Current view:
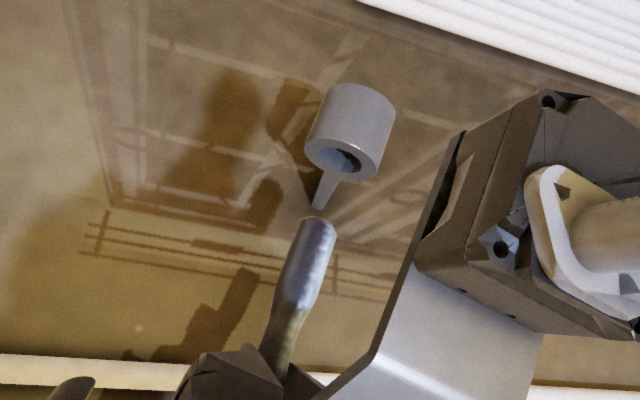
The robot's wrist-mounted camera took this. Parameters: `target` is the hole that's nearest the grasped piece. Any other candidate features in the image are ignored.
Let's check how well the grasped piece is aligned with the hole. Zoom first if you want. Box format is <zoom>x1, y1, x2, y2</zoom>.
<zoom>140, 90, 450, 400</zoom>
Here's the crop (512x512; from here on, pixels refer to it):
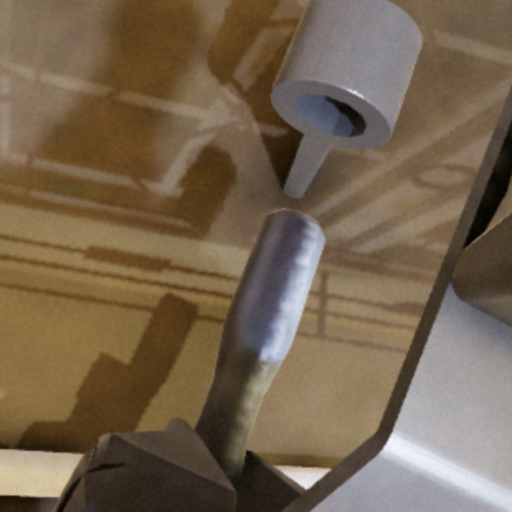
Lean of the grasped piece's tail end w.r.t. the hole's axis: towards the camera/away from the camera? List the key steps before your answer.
If it were straight, the grasped piece would be seen about 71° from end-on
It's seen about 59° from end-on
Its tail end leans 71 - 59 = 12° towards the camera, so its leading end points away from the camera
Answer: towards
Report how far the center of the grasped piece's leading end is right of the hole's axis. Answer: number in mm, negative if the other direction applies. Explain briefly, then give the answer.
Leading end at (295, 223), hole at (329, 116)
Gap along the axis ≈ 33.4 mm
Pushed straight in, it lands at (336, 113)
Its miss has a component of 5.7 px right
Scale that way ≈ 3.69 px/mm
Offset = 5.7 / 3.69 = 1.5 mm
Answer: +1.5
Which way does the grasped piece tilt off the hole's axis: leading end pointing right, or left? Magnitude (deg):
1 degree left
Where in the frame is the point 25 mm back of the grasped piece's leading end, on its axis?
(266, 309)
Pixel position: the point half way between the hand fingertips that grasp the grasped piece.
(201, 460)
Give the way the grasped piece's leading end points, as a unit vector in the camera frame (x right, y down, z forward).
[0.28, -0.79, 0.55]
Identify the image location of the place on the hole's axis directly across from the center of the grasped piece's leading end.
(288, 225)
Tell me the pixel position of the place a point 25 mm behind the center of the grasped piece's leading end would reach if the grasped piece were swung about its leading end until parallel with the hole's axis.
(261, 315)
